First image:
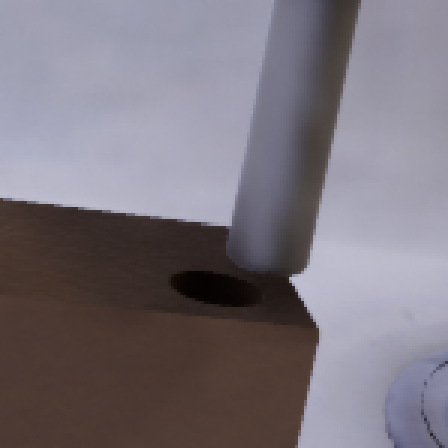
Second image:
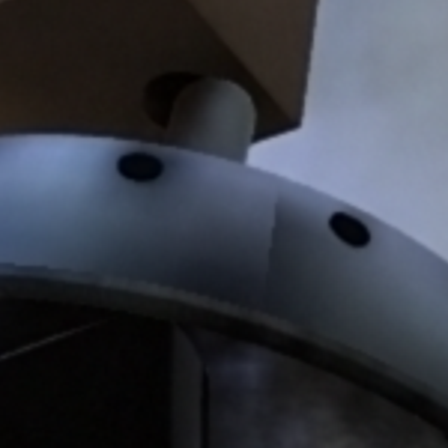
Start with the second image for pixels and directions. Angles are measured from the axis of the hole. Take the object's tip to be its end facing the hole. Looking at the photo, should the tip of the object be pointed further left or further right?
It should be pointed further left.

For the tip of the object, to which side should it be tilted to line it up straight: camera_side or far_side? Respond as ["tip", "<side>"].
["tip", "camera_side"]

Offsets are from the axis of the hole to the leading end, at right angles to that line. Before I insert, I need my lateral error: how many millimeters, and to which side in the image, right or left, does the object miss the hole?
3 mm, right

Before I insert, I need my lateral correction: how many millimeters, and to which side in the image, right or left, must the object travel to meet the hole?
3 mm, left

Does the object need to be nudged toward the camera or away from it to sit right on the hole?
Away from it

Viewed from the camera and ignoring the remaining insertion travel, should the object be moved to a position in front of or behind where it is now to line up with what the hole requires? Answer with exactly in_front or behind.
behind
